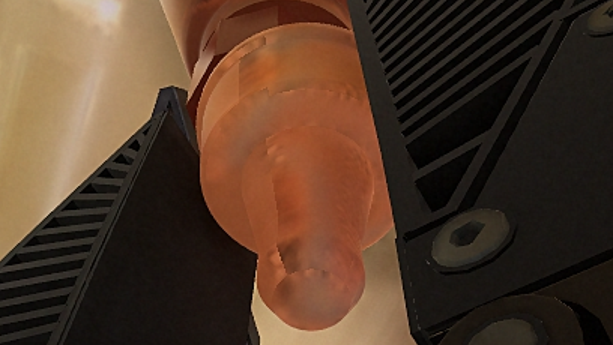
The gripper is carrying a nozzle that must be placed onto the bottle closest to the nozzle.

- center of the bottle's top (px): (267, 114)
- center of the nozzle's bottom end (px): (305, 122)
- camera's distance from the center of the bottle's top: 12.7 cm
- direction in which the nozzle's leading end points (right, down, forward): [0.04, -0.47, 0.88]
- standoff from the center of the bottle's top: 0.28 cm
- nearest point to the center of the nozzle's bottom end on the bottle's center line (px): (267, 123)
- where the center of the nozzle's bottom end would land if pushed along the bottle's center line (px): (304, 113)

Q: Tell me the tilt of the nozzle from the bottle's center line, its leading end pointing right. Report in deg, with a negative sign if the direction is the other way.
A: 0
